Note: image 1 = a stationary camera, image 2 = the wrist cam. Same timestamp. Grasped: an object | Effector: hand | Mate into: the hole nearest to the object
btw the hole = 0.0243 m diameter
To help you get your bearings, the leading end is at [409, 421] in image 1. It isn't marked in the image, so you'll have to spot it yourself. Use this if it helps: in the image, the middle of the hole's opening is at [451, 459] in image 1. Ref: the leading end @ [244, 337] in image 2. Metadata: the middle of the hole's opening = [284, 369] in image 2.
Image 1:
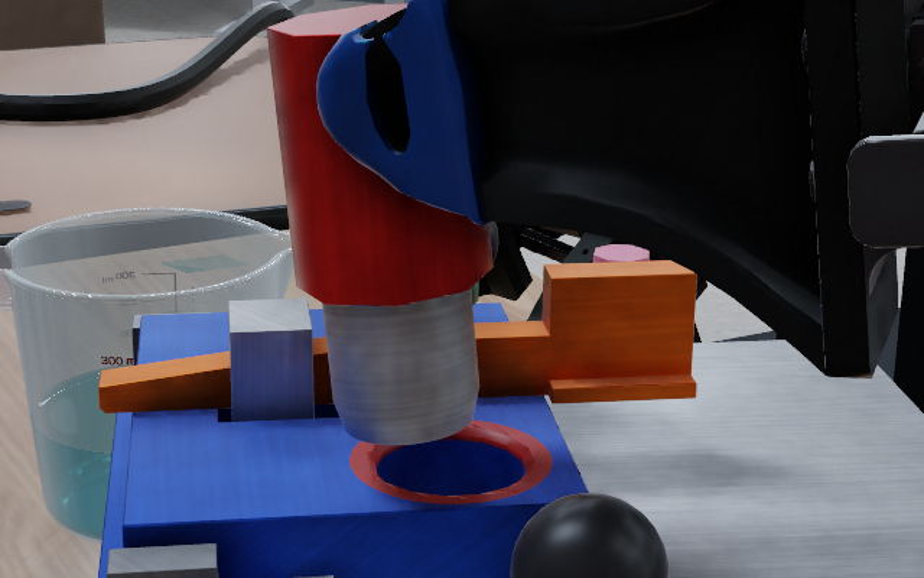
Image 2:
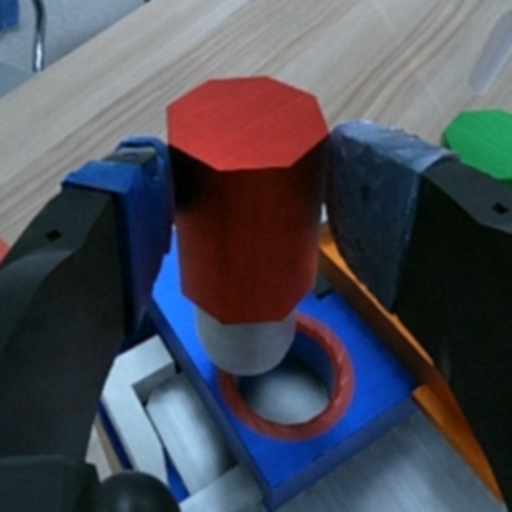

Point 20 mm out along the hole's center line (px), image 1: [452, 344]
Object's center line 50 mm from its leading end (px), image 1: [378, 108]
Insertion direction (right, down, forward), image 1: [-0.01, 0.94, 0.33]
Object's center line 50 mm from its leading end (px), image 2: [244, 175]
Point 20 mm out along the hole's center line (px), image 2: [287, 325]
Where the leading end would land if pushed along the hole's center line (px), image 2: [244, 357]
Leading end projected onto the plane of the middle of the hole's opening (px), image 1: [409, 478]
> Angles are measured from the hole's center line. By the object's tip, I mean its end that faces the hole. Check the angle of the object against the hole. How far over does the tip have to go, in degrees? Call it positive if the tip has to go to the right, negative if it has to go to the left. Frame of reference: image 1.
-5°
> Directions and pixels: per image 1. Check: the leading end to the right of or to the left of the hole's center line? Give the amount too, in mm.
Left, 6.7 mm
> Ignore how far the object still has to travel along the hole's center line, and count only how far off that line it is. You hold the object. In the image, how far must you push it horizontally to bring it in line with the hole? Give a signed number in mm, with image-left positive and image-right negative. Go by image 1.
-6.7 mm
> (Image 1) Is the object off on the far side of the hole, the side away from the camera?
No
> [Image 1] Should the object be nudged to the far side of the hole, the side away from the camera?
Yes
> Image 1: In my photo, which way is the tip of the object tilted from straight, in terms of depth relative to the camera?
Toward the camera
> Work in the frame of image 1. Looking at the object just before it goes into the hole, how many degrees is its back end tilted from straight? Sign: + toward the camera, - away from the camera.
-3°
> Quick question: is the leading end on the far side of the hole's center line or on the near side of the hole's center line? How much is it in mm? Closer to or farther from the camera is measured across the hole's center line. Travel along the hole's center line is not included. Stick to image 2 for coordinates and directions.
Far side, 2.2 mm
